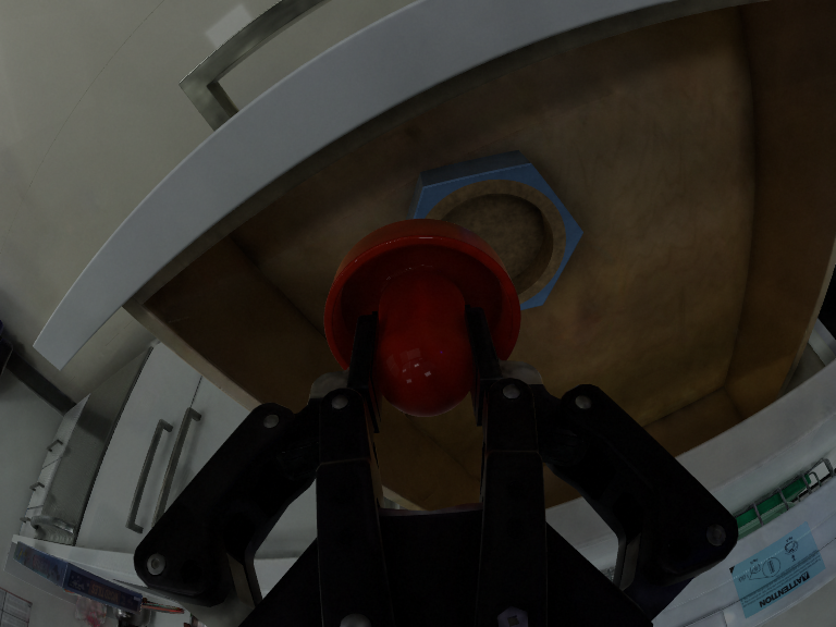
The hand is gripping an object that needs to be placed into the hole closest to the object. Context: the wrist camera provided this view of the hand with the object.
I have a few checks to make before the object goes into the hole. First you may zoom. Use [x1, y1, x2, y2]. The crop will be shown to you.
[240, 40, 690, 490]
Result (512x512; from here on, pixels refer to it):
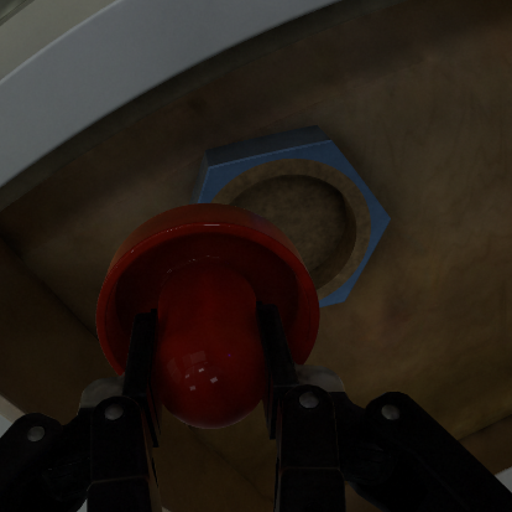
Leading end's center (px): [207, 300]
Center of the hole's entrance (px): [287, 242]
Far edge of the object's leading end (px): [232, 375]
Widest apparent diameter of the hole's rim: 146 px
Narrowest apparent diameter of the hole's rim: 121 px
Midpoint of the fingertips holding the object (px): [209, 328]
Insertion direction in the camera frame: [-0.06, -0.65, 0.76]
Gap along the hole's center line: 62 mm
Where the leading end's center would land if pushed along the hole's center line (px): [198, 217]
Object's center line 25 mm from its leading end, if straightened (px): [212, 350]
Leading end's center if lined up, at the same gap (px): [319, 326]

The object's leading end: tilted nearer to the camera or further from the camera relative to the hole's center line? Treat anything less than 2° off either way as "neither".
Further

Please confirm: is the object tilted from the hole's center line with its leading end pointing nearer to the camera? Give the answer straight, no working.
No

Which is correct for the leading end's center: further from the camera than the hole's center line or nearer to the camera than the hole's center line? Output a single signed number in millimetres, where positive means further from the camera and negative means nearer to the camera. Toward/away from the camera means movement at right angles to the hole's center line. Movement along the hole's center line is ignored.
-27

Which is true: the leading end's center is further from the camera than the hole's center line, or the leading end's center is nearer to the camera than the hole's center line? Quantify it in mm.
27 mm nearer
